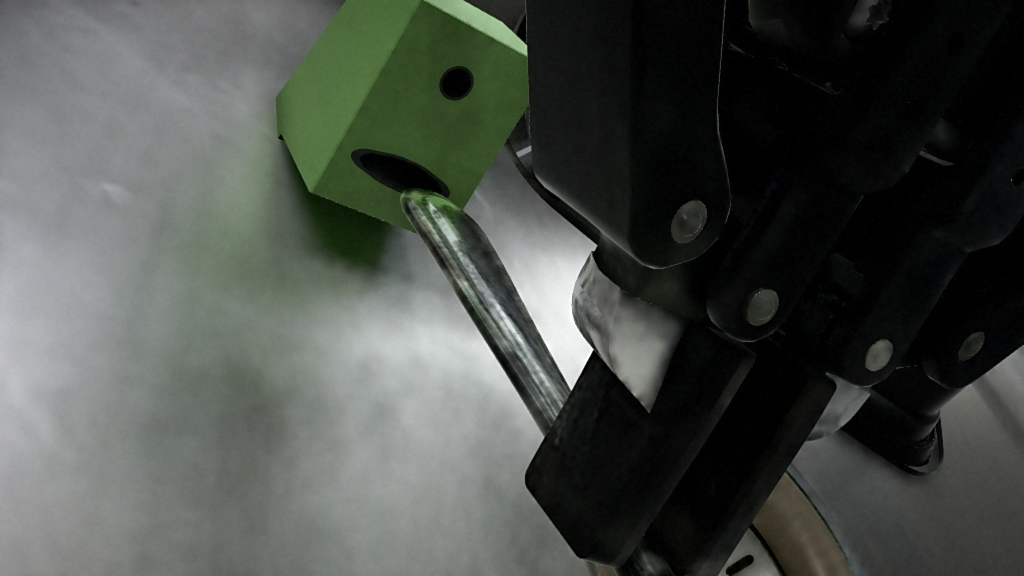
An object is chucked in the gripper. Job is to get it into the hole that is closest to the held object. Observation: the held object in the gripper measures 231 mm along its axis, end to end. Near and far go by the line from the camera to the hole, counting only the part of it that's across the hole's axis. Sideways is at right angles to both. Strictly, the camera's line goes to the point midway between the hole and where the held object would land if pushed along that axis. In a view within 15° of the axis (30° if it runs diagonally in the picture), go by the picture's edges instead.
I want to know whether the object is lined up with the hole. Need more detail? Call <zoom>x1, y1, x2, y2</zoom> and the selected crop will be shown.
<zoom>250, 60, 580, 390</zoom>
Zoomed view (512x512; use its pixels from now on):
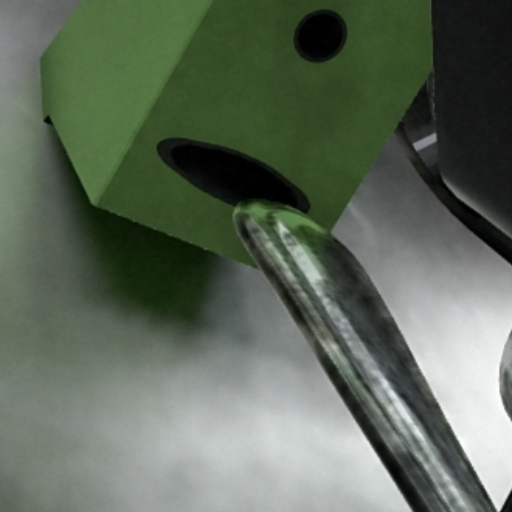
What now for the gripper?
Swing the object's rear end 2° right and 2° toward the camera, pivoting on its leading end. Move the object 3 mm left and 1 mm away from the camera. Then guide it straight in.
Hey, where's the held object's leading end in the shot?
[280, 210]
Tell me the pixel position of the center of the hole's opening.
[235, 178]
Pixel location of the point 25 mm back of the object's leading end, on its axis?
[335, 306]
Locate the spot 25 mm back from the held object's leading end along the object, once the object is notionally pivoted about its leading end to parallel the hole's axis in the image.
[338, 297]
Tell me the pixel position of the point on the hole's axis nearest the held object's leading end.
[267, 227]
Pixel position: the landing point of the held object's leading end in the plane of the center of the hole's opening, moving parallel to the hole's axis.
[247, 161]
